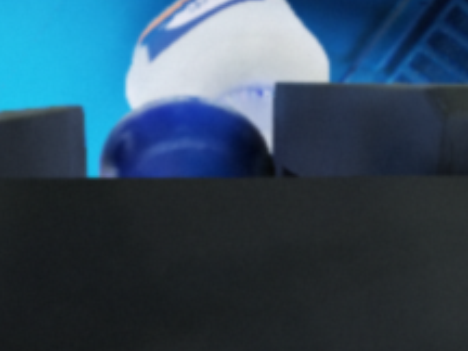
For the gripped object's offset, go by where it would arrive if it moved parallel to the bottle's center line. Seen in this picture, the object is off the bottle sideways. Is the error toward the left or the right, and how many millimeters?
Toward the left, 11.4 mm

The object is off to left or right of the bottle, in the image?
Left

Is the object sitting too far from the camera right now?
No
